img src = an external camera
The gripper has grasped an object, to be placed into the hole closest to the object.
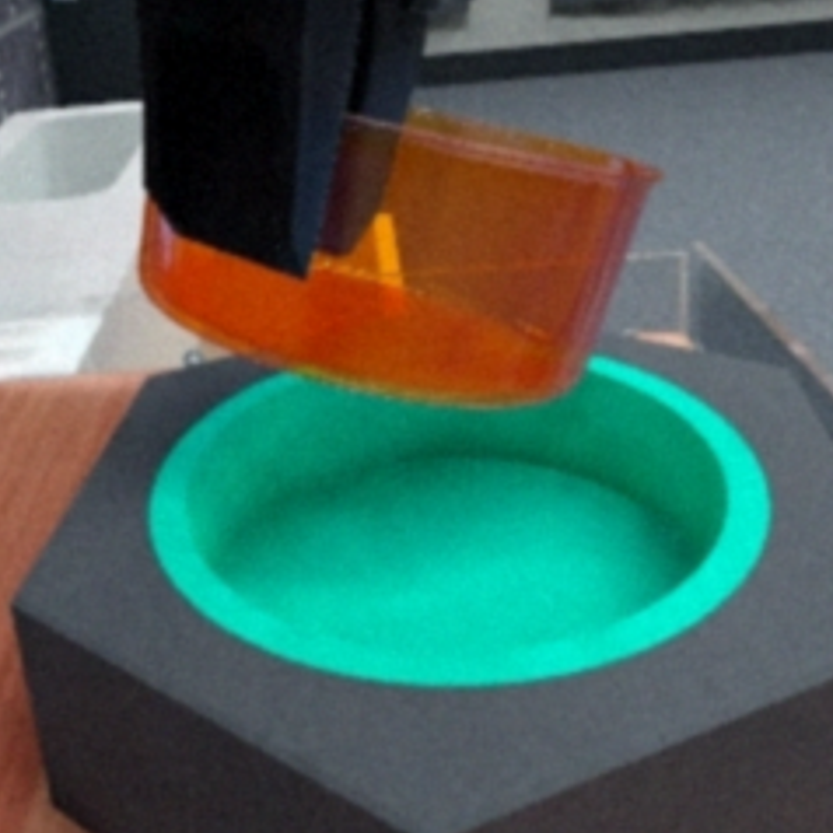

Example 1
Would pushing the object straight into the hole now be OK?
Not yet. Swing the object's rear end 17° to the left and 10° toward the viewer, pivoting on its bottom. Move the object 13 mm to the right and 24 mm toward the viewer. Then guide it straight in.
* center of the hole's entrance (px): (445, 468)
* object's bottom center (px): (354, 330)
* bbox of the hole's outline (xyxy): [184, 352, 727, 653]
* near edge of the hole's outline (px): (472, 654)
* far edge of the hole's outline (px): (429, 352)
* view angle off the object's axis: 76°
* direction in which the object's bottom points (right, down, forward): [-0.21, 0.97, 0.16]
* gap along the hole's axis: 14 mm
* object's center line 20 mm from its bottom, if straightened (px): (345, 222)
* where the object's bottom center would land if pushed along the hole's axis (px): (360, 400)
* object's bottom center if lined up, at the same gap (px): (441, 390)
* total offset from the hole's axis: 28 mm
